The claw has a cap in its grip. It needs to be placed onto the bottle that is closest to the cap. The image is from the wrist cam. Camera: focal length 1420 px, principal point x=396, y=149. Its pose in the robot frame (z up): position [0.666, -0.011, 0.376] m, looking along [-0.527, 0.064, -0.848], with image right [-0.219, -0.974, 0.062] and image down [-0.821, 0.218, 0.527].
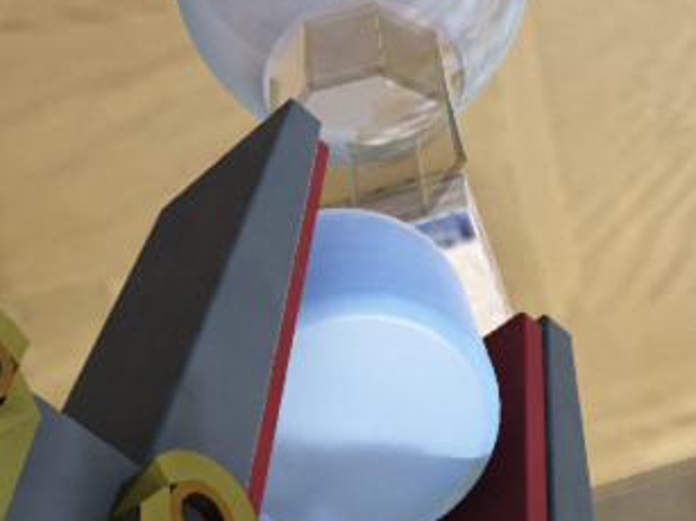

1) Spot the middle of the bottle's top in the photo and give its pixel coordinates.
x=368, y=153
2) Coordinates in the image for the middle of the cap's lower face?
x=334, y=329
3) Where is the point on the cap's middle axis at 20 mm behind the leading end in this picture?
x=353, y=420
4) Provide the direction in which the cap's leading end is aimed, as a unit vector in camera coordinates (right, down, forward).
[-0.14, -0.36, 0.92]
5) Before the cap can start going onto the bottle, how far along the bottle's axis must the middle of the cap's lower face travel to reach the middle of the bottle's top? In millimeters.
30 mm
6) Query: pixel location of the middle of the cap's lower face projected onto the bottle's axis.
x=380, y=290
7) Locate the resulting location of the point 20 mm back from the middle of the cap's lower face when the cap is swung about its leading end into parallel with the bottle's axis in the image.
x=338, y=449
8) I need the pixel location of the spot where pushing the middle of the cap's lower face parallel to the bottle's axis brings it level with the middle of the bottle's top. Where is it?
x=328, y=188
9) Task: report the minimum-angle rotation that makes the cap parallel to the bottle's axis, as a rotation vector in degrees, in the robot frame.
[-7, -9, 0]
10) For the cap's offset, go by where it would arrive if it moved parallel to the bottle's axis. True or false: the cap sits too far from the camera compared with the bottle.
True
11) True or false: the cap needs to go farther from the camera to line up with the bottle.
False
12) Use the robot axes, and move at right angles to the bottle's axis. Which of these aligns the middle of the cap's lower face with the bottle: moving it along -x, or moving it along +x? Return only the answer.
+x
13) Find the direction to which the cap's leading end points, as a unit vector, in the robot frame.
[-0.16, 0.12, -0.98]
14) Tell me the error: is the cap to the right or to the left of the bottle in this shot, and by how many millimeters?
To the left, 6 millimeters
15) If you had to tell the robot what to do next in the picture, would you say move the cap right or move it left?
I'd say move it right.
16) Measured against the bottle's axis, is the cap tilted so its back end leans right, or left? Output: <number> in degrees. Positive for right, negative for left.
5
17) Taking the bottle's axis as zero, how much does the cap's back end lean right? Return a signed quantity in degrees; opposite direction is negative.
5
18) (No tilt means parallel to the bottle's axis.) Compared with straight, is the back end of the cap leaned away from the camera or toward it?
Toward the camera
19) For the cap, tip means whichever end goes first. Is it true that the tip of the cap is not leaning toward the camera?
Yes
